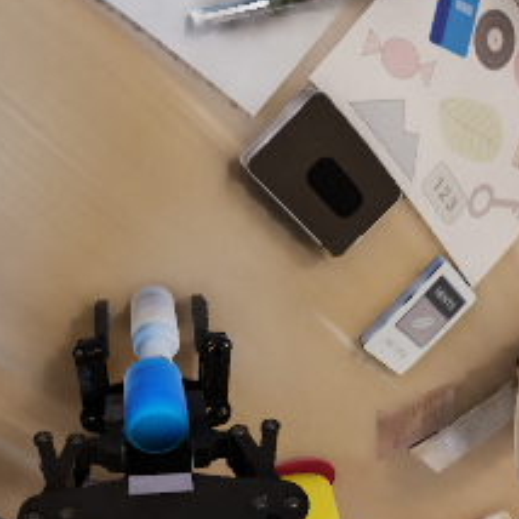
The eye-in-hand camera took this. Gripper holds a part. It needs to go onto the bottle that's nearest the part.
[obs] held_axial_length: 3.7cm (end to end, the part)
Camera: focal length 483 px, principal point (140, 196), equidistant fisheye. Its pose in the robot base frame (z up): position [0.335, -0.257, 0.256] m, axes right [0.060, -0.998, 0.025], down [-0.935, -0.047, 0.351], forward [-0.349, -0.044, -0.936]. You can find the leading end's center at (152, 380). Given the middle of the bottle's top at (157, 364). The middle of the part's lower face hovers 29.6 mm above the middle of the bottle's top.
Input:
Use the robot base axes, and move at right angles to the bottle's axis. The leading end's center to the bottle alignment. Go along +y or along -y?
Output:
-y
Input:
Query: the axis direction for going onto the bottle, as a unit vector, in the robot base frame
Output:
[0.00, 0.00, -1.00]
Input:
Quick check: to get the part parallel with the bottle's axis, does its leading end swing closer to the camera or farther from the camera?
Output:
closer
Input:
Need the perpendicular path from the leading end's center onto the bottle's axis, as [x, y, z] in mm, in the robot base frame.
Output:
[-15.4, -5.0, 0.0]
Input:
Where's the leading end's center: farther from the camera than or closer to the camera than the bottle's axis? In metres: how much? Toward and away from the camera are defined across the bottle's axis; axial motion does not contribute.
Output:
0.016 m closer
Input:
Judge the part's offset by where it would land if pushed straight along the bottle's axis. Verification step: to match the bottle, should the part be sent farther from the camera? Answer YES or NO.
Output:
YES
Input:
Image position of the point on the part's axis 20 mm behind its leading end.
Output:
(154, 406)
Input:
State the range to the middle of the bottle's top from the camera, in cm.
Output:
25.7 cm
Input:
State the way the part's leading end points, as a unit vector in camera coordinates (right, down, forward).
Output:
[-0.02, -0.21, 0.98]
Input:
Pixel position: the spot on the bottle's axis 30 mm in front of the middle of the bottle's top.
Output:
(160, 404)
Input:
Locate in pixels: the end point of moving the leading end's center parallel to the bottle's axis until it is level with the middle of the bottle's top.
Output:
(150, 341)
